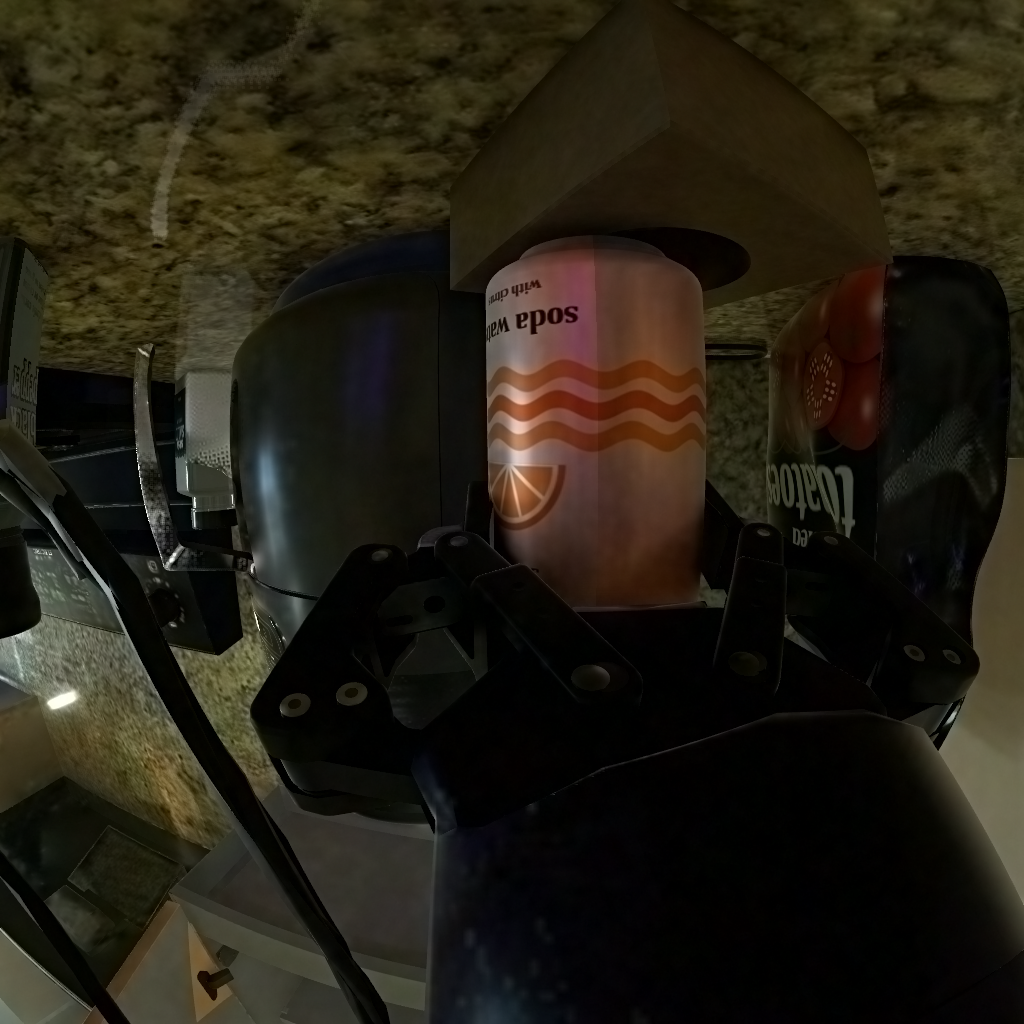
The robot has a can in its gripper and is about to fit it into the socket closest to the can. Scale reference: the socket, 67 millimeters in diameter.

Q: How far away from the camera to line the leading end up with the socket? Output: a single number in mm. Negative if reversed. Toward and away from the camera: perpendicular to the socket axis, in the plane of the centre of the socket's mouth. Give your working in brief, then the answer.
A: Leading end at [592, 261], socket at [653, 268]
Gap along the axis ≈ 3.1 mm
Pushed straight in, it lands at [592, 252]
Its miss has a component of 18.6 px toward the camera
Scale that way ≈ 1.11 px/mm
Offset = 18.6 / 1.11 = 16.8 mm
Answer: 16.8

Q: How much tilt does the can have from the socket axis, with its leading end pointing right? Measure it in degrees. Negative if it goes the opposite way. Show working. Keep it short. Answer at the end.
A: Leading end at [592, 261]
50 mm back along its center line: [596, 418]
If it were straight, that would be at [600, 418]
The difference has a component of 4.5 px left
At about 3.31 px/mm, that's 4.5 / 3.31 = 1.4 mm
Its back end leans asin(1.4 / 50) = 2° that way, so its leading end points right
Answer: 2

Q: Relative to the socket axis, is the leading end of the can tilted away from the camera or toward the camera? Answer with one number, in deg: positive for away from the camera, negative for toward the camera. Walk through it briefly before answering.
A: If it were straight, the can would be seen about 68° from end-on
It's seen about 71° from end-on
Its back end leans 71 - 68 = 3° away from the camera, so its leading end points toward the camera
Answer: -3

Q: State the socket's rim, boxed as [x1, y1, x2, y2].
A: [555, 227, 750, 297]

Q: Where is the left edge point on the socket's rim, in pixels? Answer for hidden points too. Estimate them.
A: [556, 273]

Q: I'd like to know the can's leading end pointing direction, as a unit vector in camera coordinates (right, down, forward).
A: [-0.01, -0.99, -0.15]

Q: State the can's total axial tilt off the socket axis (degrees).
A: 3
